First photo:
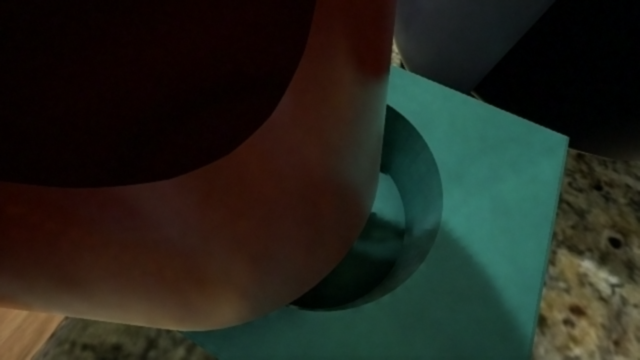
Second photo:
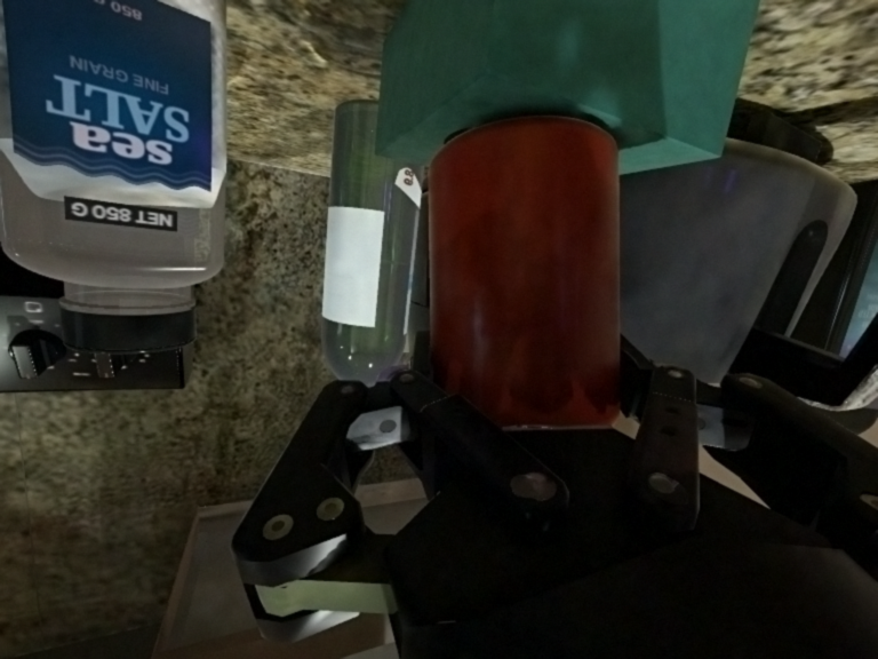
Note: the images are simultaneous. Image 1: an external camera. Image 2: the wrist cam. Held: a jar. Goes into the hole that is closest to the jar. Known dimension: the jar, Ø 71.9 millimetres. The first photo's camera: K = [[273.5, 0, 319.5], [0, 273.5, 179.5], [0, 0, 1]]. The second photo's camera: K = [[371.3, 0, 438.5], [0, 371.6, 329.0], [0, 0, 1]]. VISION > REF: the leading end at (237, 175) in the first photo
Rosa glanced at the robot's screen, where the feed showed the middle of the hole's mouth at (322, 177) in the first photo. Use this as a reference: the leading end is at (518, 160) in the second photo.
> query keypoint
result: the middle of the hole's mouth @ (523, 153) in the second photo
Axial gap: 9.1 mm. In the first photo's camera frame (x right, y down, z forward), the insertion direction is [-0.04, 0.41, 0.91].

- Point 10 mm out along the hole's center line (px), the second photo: (520, 176)
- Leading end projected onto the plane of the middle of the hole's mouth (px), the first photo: (244, 188)
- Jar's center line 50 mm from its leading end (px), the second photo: (519, 286)
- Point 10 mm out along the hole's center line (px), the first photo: (324, 161)

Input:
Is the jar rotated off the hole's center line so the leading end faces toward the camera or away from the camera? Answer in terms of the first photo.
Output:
Toward

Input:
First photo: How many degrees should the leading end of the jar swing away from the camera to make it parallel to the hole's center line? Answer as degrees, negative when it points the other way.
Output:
10
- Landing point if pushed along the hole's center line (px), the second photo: (522, 136)
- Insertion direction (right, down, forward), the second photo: [0.12, -0.97, -0.19]

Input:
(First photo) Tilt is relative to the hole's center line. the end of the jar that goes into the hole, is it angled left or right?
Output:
right

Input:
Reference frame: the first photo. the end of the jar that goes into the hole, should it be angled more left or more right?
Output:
left

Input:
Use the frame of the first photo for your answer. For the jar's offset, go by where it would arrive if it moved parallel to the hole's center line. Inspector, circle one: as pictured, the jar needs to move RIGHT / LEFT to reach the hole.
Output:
Right

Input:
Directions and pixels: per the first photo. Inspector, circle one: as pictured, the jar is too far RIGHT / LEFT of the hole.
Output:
Left
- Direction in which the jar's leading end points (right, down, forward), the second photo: [-0.01, -1.00, -0.02]
